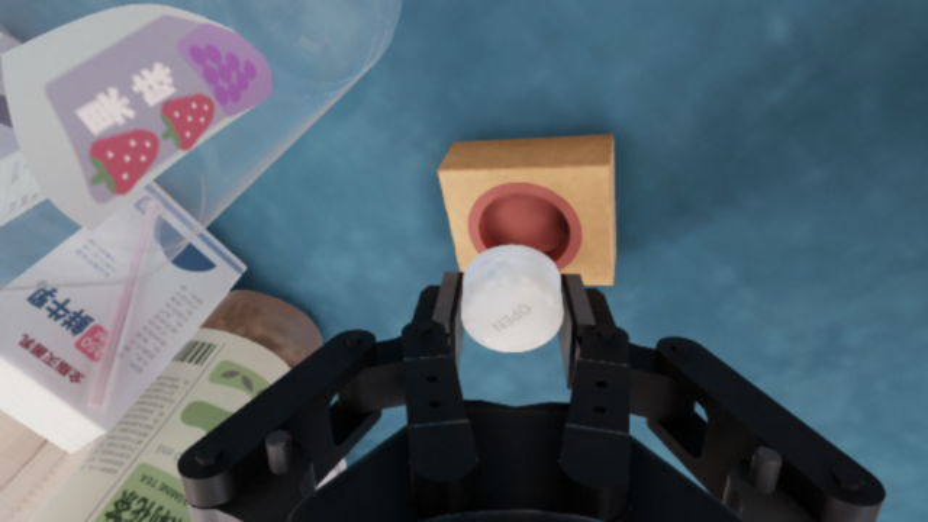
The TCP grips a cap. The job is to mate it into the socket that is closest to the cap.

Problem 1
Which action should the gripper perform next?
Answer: Swing the cap's back end 11° left and 4° away from the camera, pivoting on its leading end. Shift the cap 1.0 mm left and 2.5 mm towards the camera. Then slide it straight in.
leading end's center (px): (511, 284)
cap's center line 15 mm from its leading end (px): (511, 314)
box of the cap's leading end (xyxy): [462, 244, 560, 320]
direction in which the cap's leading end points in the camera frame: [0.06, -0.60, 0.80]
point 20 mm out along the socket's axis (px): (513, 265)
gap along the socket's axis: 26.9 mm
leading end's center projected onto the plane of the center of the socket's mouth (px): (524, 238)
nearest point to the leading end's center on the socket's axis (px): (510, 278)
